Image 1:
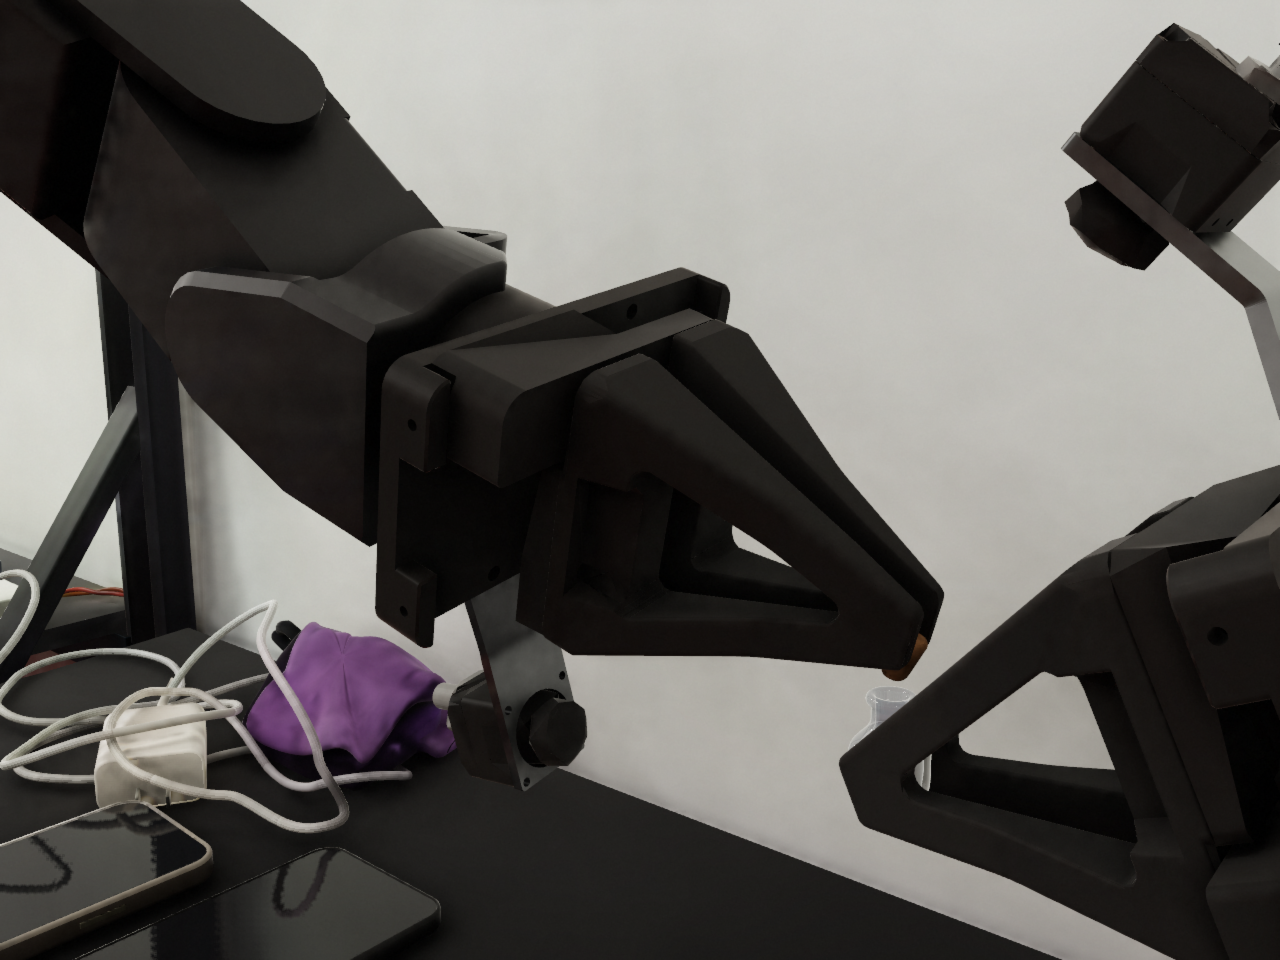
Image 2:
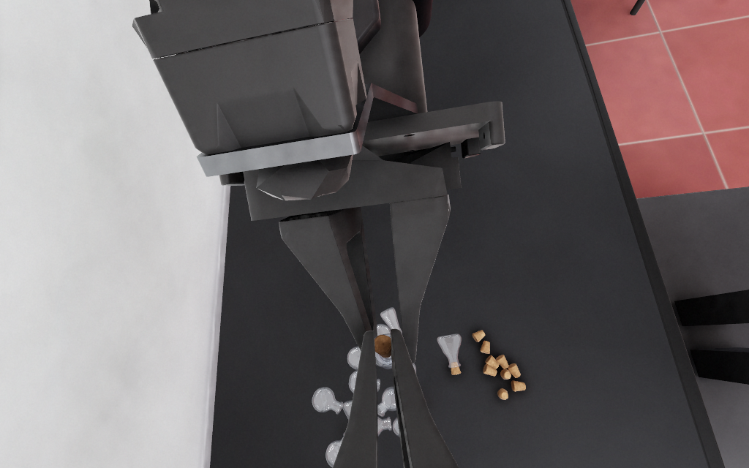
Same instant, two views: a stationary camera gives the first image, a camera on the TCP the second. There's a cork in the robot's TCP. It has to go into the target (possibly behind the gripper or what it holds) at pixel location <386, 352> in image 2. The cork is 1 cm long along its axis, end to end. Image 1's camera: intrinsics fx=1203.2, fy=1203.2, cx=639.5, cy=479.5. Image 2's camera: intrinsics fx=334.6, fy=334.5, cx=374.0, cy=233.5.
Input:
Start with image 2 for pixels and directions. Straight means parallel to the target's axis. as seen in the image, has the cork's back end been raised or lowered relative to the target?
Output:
it's been raised.
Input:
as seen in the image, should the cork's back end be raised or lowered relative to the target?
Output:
it should be lowered.
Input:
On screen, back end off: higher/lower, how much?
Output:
Higher, 18°
